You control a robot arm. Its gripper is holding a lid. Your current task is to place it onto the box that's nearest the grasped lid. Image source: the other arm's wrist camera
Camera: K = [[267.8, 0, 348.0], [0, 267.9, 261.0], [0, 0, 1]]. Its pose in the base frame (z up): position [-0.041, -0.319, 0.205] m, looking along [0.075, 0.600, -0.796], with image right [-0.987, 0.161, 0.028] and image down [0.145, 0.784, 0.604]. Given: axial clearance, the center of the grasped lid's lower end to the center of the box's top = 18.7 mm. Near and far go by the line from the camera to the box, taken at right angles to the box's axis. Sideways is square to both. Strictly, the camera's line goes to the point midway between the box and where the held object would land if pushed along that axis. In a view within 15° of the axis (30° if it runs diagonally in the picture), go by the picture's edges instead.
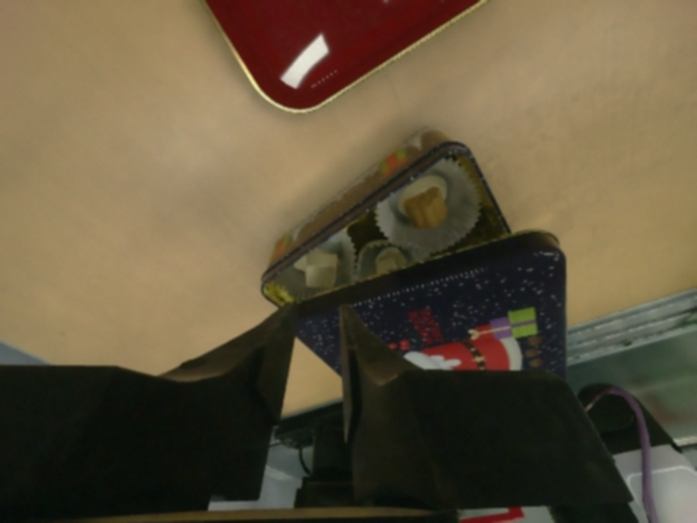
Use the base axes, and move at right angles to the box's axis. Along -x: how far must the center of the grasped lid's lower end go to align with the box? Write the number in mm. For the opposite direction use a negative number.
-15
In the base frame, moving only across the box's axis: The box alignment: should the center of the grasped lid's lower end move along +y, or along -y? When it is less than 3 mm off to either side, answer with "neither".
-y
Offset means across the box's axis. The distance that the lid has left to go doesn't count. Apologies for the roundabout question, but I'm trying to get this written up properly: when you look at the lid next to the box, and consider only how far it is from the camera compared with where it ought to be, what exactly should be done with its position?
Move it closer to the camera
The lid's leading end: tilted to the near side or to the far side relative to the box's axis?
near side
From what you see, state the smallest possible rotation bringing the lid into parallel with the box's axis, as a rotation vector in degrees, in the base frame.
[4, -6, 0]
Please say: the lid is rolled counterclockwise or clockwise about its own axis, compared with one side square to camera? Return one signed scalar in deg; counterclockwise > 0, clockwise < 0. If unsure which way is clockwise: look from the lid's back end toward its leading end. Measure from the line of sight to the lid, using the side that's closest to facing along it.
+10
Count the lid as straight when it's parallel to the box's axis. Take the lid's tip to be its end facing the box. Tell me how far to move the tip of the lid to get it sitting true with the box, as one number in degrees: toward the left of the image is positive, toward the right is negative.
7°
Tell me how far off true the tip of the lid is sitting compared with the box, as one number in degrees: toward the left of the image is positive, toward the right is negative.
-7°
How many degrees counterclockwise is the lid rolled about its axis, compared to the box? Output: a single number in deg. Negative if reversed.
-11
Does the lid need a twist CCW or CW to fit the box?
It needs an 11° twist CCW.
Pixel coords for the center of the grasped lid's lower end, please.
(432, 342)
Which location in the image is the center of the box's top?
(408, 300)
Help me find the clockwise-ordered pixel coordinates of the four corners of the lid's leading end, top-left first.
(276, 305), (562, 214), (563, 373), (375, 398)
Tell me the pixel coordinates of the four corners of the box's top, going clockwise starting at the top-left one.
(251, 290), (467, 135), (549, 309), (379, 380)
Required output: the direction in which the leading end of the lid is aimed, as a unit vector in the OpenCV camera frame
[0.06, -0.67, 0.74]
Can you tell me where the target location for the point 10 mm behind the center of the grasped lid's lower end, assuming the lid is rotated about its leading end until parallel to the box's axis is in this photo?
(436, 353)
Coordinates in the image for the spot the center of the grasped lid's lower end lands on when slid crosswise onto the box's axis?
(413, 318)
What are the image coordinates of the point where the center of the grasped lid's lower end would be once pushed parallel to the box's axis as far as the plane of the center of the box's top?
(426, 323)
